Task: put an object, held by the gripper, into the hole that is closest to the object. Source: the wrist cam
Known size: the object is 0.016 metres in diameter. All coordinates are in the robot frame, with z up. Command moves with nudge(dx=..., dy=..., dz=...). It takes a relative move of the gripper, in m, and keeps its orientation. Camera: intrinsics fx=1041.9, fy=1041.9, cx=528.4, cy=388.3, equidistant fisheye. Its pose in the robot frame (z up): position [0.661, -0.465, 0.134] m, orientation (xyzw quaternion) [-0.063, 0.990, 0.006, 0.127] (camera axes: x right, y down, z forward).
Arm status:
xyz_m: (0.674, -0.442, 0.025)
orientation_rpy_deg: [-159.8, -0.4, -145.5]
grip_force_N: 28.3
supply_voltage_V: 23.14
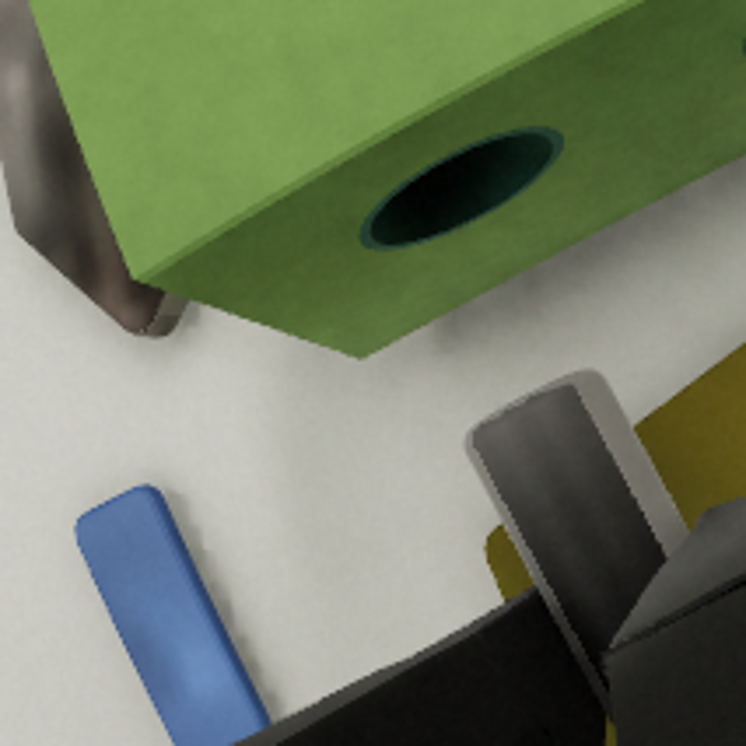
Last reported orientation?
[-159.8, -0.4, -145.5]
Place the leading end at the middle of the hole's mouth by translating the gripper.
nudge(dx=0.010, dy=-0.021, dz=-0.001)
